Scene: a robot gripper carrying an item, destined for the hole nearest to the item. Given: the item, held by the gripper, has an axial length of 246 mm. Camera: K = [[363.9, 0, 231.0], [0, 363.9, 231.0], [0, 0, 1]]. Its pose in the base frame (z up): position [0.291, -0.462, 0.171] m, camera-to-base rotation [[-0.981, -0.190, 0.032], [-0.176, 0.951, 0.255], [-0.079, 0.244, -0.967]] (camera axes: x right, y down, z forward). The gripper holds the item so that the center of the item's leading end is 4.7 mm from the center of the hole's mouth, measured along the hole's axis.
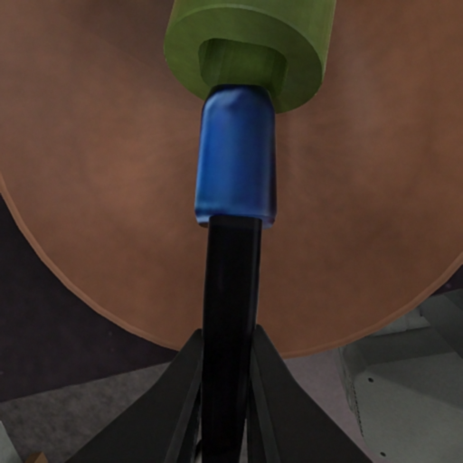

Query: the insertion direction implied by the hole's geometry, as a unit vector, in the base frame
[0.00, -0.90, -0.45]

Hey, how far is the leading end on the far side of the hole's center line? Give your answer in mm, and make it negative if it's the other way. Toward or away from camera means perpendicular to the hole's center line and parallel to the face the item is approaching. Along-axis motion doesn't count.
6.6

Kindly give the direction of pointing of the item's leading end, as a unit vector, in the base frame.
[0.17, -0.89, -0.43]

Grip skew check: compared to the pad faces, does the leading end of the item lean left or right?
Left

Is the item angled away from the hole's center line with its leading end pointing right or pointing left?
Left

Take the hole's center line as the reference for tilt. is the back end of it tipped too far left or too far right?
right

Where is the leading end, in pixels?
x=238, y=96

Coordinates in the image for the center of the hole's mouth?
x=242, y=72

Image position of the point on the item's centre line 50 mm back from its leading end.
x=234, y=243

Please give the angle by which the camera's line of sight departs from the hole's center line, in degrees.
54.8°

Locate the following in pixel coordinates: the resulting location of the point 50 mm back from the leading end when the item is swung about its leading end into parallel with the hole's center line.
x=207, y=240

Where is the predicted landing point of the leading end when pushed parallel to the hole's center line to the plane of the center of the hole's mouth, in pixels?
x=241, y=84
